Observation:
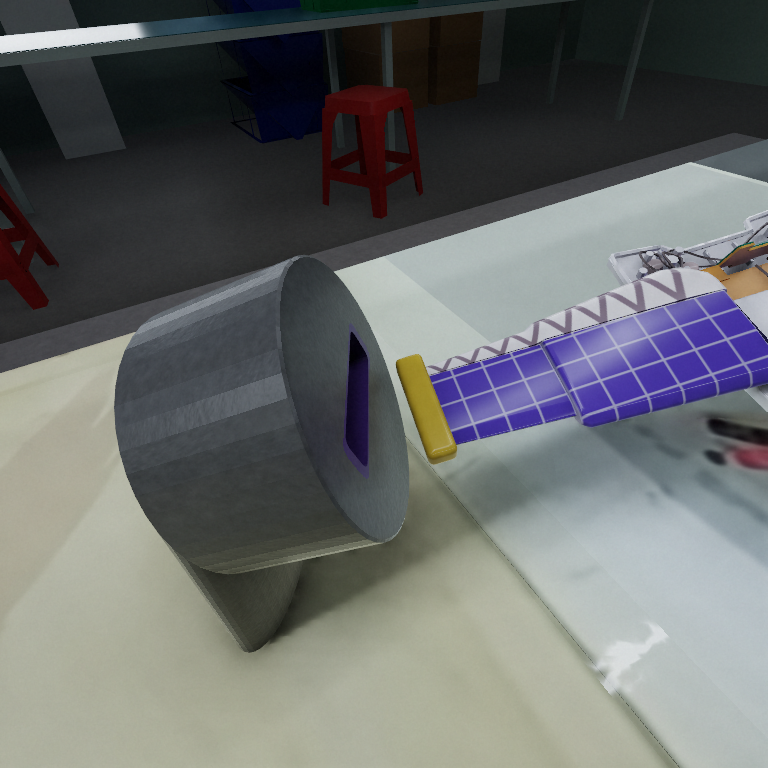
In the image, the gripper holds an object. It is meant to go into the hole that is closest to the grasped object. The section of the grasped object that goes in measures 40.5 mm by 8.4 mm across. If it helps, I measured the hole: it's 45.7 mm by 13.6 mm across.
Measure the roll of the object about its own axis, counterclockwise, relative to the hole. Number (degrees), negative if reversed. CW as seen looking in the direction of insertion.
15.5
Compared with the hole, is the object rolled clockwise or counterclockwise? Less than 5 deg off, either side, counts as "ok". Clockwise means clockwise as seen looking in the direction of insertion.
Counterclockwise
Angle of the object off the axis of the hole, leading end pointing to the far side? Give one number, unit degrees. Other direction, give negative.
-17.5
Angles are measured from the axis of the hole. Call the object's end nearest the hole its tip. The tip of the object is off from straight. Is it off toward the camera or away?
toward
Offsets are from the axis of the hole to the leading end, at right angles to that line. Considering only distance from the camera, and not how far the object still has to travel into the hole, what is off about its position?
It is too far from the camera
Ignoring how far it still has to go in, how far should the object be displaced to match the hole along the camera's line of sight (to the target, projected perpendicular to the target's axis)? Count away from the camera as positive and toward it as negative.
-27.0 mm
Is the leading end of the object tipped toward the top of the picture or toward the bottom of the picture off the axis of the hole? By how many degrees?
Down, 0.6 deg
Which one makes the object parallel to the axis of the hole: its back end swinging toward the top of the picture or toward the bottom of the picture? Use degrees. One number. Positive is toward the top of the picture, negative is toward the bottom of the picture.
-0.6
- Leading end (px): (411, 411)
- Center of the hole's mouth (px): (358, 393)
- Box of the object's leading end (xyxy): [393, 358, 430, 467]
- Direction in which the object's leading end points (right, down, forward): [-0.95, 0.30, -0.03]
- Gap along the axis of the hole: 7.4 mm
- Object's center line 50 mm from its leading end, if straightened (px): (558, 368)
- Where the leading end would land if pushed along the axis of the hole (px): (391, 416)
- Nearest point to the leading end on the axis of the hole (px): (381, 386)
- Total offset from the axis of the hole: 28.8 mm
